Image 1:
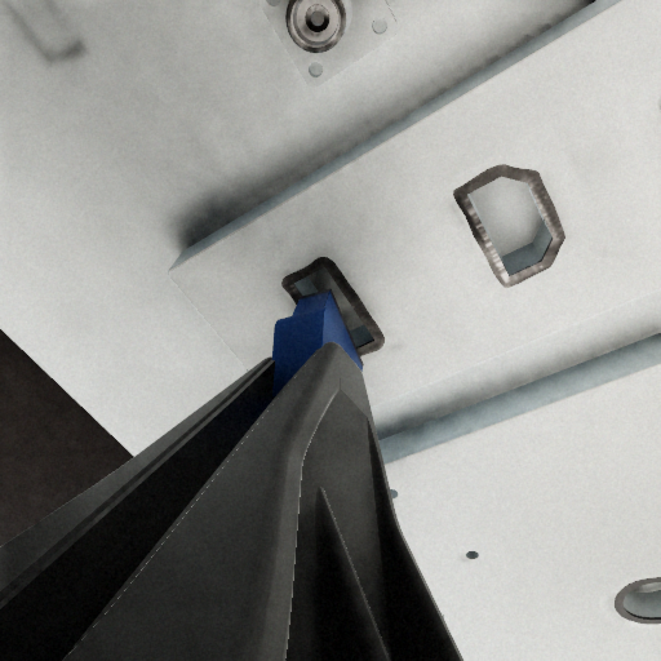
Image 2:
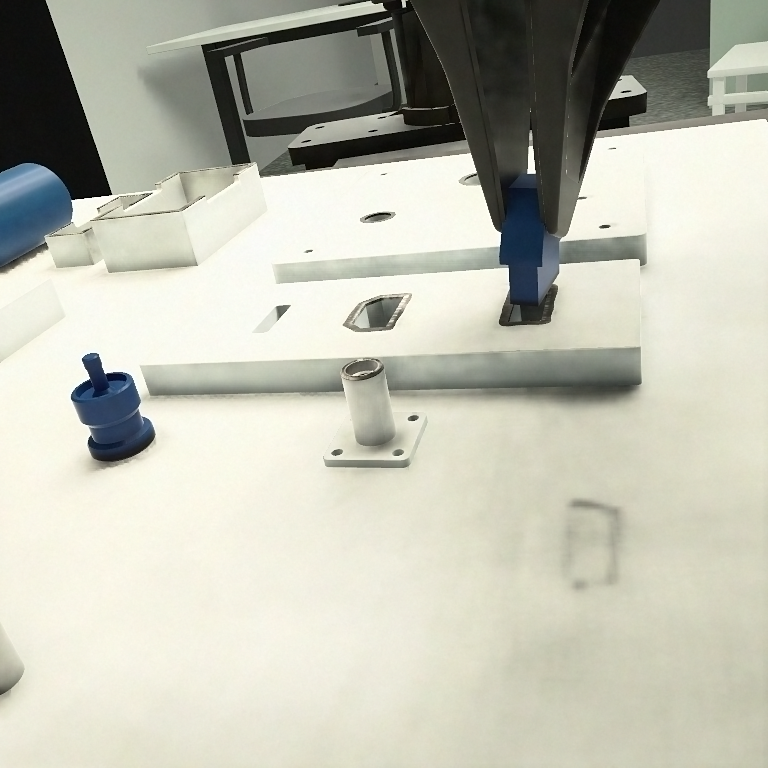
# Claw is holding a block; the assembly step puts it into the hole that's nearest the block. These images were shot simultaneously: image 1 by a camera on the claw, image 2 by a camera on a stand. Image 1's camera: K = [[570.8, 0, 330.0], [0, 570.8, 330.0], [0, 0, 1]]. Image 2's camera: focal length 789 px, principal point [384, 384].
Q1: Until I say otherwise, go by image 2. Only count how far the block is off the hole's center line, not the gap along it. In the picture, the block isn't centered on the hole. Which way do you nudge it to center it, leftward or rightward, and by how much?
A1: Leftward, 1.8 mm

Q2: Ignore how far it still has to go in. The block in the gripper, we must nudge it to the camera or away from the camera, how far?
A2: To the camera, 1.9 mm.

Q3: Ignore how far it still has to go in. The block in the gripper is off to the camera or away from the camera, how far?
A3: Away from the camera, 1.9 mm.

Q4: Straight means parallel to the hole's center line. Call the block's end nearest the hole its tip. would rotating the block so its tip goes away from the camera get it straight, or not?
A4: no

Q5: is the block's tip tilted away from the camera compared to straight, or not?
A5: yes

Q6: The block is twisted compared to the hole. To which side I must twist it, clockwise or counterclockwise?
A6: Counterclockwise

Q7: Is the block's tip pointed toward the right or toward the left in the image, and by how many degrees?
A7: Toward the left, 3°

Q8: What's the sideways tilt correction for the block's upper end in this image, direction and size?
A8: Left, 3°

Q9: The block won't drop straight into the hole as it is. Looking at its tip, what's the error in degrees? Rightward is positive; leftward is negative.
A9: -3°
